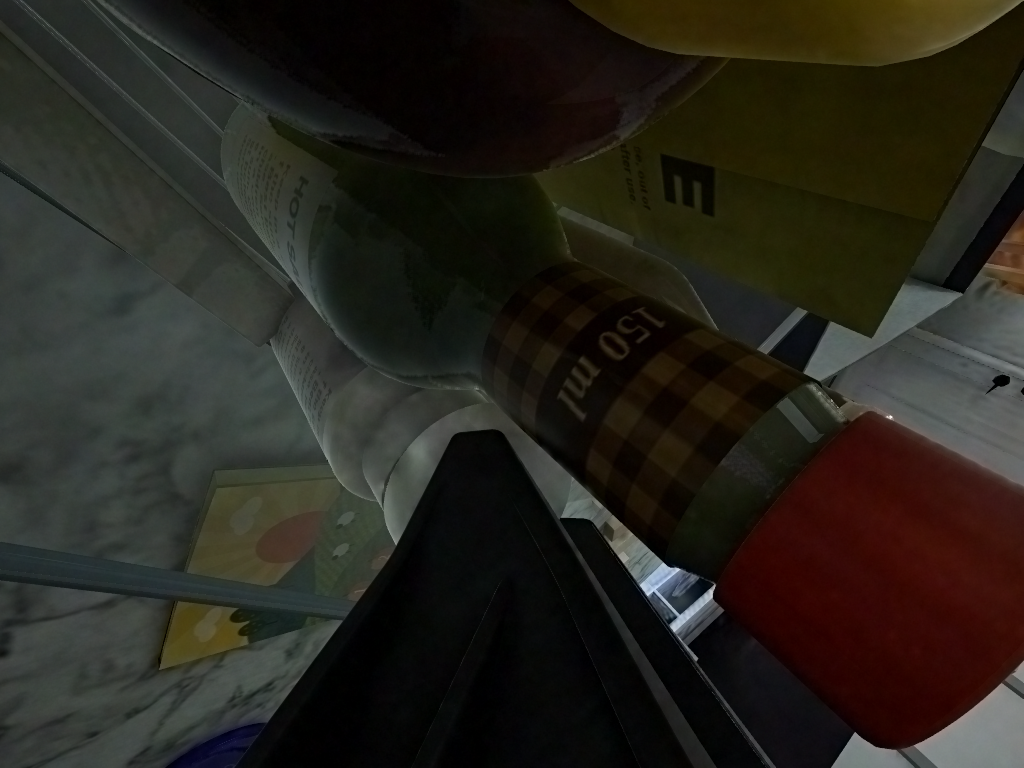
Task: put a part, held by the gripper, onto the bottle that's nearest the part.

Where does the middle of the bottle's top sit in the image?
x=454, y=473
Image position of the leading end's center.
x=469, y=481
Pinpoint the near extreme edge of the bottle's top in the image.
x=423, y=433
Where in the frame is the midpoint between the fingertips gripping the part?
x=530, y=480
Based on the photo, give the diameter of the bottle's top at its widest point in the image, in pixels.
154 px
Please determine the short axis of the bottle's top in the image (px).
88 px
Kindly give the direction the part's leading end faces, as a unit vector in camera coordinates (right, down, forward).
[-0.53, -0.40, 0.75]
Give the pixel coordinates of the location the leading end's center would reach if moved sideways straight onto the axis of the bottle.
x=463, y=486
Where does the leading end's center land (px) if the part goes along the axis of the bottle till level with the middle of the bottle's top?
x=460, y=469
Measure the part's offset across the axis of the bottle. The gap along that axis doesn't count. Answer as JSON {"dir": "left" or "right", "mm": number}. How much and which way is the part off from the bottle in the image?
{"dir": "right", "mm": 2}
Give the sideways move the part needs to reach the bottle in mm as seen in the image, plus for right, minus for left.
-2 mm
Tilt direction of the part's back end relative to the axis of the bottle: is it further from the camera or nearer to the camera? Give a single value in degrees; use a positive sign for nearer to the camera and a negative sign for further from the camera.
+9
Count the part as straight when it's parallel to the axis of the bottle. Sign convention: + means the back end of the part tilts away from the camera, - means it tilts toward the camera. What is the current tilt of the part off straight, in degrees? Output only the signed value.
-9
